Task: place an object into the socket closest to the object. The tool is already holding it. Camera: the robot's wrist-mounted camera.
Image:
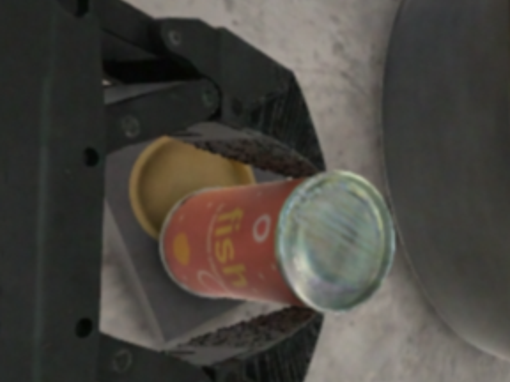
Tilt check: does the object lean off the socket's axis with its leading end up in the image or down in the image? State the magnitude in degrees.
0°
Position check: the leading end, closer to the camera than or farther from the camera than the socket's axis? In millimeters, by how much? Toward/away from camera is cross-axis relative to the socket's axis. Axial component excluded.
4 mm farther
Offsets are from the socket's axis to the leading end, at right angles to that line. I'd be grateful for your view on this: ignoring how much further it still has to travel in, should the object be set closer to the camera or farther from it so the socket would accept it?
closer
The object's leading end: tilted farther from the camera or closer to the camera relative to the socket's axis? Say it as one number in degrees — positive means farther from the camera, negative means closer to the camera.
1
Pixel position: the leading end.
[219, 242]
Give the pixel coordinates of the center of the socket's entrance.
[199, 192]
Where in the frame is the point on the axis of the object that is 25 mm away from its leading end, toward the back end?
[248, 241]
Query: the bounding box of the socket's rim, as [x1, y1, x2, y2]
[137, 136, 252, 247]
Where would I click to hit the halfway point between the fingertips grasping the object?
[316, 241]
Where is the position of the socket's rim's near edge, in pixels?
[136, 192]
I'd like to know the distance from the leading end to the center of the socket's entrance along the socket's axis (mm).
8
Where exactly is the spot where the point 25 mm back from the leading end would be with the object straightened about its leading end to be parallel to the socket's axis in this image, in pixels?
[249, 242]
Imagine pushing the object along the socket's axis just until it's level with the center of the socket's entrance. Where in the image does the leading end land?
[211, 242]
